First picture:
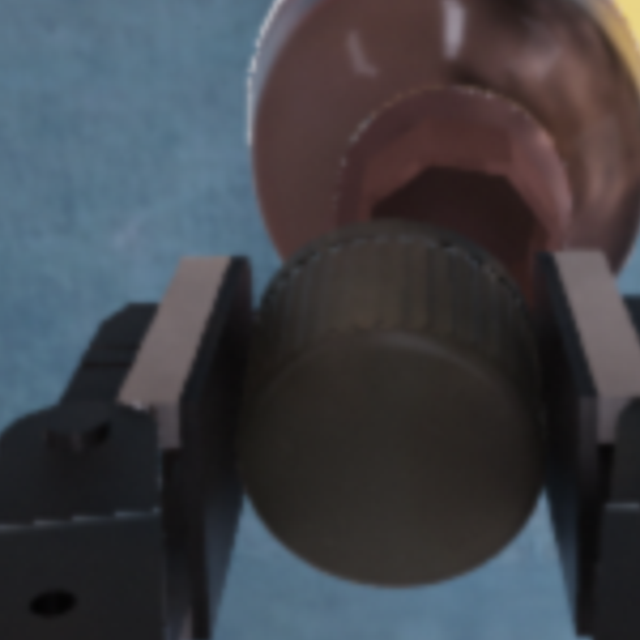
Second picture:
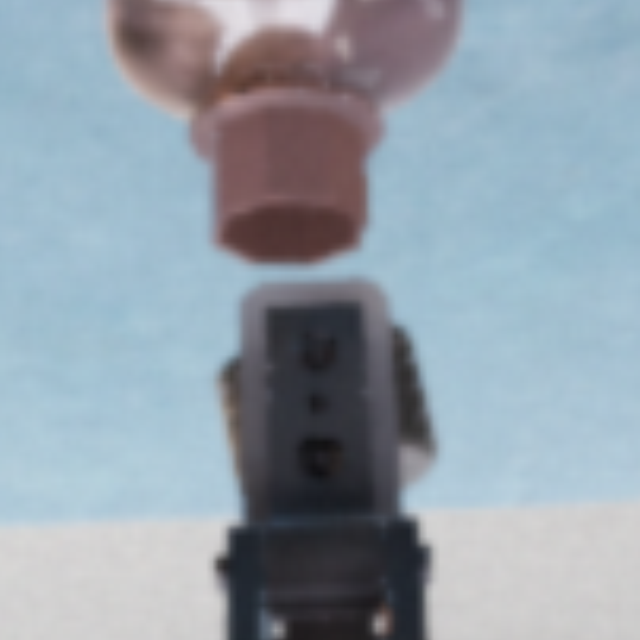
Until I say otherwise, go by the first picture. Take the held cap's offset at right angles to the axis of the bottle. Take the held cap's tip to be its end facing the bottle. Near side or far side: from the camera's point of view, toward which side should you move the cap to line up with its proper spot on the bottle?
Near side

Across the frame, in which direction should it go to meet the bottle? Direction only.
right

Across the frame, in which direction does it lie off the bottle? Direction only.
left

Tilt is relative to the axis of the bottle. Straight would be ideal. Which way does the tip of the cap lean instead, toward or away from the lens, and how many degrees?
Toward the lens, 11°
